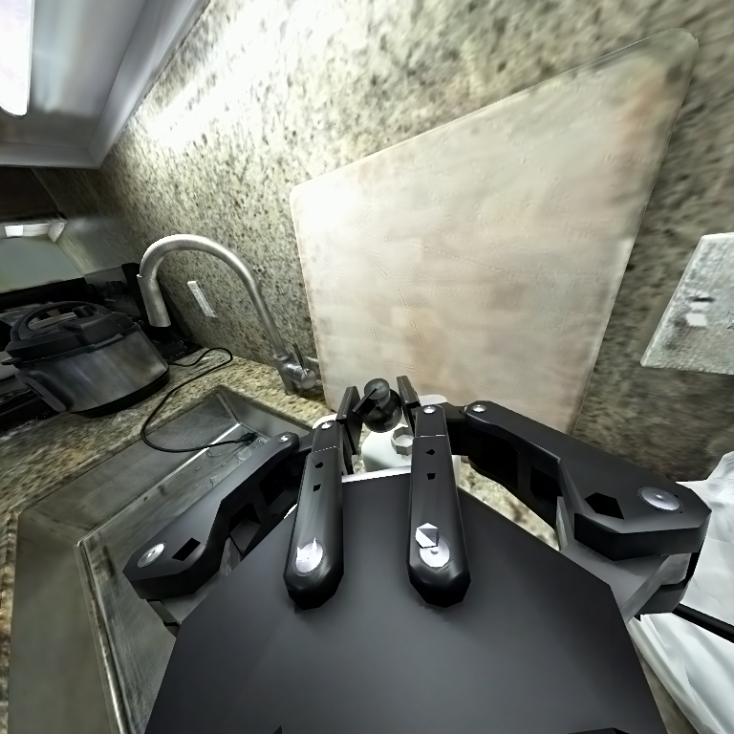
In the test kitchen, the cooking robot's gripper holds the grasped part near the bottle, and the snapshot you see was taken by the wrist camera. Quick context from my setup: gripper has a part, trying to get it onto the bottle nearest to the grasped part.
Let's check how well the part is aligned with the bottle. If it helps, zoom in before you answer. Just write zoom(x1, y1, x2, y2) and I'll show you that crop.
zoom(320, 340, 480, 500)
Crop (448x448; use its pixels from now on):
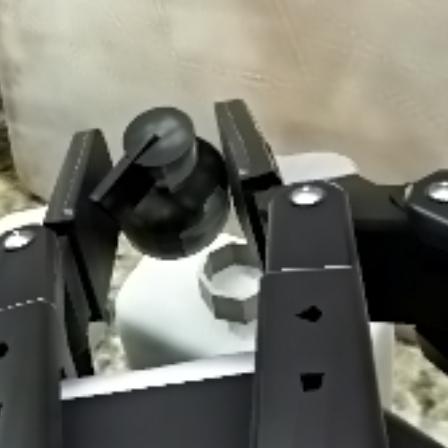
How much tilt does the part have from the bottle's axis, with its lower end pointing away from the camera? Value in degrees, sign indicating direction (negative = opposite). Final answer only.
18
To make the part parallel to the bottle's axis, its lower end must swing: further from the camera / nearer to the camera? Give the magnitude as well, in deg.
nearer, 18 deg
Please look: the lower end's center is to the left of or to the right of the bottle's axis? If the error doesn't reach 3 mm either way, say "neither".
left
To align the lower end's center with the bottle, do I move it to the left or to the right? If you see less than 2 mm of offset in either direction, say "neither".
right
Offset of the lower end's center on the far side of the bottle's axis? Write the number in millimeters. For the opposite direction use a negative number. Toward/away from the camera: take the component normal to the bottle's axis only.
-3.2
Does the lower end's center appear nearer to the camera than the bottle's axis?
yes
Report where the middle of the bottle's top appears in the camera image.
(236, 267)
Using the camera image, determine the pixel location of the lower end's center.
(175, 210)
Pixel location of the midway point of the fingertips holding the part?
(168, 164)
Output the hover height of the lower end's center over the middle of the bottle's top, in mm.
24.9 mm
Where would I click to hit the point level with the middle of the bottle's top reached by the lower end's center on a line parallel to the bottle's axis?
(189, 283)
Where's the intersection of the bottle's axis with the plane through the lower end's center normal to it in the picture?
(226, 192)
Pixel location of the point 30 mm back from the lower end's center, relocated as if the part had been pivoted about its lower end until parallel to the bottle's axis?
(154, 101)
